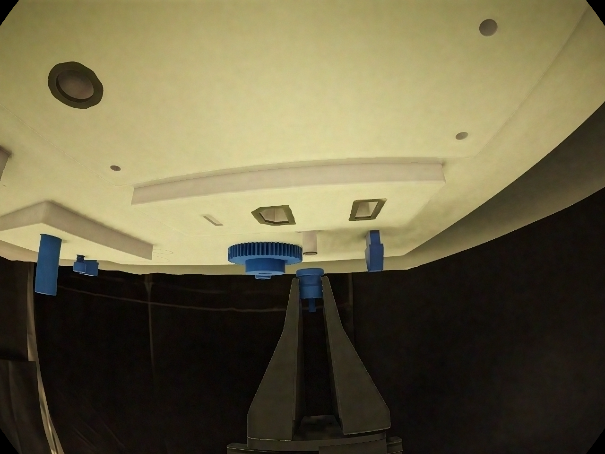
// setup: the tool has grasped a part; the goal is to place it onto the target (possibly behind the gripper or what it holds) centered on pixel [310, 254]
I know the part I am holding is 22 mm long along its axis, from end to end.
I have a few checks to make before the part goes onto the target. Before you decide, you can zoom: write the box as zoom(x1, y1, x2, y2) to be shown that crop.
zoom(260, 240, 360, 340)
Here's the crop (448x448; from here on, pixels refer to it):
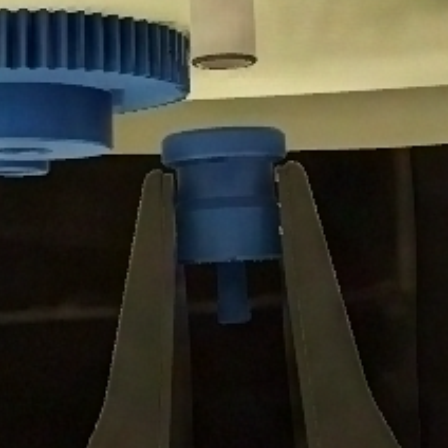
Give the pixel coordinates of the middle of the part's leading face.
(222, 134)
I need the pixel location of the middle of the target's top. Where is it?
(224, 64)
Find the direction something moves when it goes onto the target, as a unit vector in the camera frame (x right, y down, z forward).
[-0.03, -0.96, 0.28]
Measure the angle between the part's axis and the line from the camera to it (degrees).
82.6°
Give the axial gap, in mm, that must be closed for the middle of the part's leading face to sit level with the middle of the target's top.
10 mm
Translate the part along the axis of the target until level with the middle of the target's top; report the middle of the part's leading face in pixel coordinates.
(219, 54)
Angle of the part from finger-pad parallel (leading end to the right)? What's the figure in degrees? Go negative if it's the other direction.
0.1
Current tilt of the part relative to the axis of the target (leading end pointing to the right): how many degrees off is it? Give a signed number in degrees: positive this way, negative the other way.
-1.1
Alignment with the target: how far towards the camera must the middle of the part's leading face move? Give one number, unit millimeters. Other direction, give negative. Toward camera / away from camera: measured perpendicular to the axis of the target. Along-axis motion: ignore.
-7
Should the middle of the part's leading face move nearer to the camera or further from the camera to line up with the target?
Further
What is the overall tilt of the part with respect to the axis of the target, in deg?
1.3°
